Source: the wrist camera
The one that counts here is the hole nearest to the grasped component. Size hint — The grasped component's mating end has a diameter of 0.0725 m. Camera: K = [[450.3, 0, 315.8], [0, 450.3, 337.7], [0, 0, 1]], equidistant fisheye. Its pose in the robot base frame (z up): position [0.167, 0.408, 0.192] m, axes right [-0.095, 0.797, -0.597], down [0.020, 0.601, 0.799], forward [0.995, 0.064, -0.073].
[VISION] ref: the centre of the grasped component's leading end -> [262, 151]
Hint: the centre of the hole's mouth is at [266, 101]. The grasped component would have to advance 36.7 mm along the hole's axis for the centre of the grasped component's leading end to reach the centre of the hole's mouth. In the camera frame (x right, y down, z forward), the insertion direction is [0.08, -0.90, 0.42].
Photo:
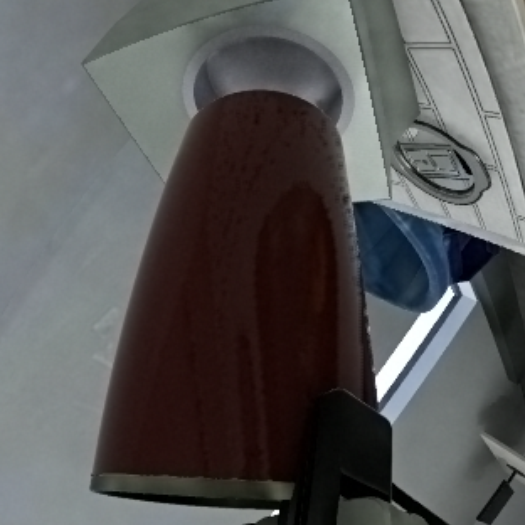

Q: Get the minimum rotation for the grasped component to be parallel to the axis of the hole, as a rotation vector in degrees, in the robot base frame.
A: [5, 0, 2]
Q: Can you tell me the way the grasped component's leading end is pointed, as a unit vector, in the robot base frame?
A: [0.38, -0.53, -0.76]
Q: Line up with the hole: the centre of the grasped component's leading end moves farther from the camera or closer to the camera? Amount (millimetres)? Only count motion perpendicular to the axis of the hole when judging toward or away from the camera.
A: 0 mm
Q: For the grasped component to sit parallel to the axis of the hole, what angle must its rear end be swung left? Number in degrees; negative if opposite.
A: +5.2
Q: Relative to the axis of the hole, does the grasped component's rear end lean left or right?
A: right
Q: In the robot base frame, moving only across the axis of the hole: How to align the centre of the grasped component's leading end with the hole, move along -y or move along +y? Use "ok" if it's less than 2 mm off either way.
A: -y
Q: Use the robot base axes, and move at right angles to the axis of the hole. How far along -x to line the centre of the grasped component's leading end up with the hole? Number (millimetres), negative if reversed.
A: +1
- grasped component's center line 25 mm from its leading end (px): [258, 193]
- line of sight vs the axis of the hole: 36.2°
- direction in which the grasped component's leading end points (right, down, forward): [0.00, -0.92, 0.40]
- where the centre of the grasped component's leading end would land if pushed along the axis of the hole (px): [274, 103]
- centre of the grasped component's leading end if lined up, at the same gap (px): [253, 148]
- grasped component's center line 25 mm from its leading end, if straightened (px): [252, 191]
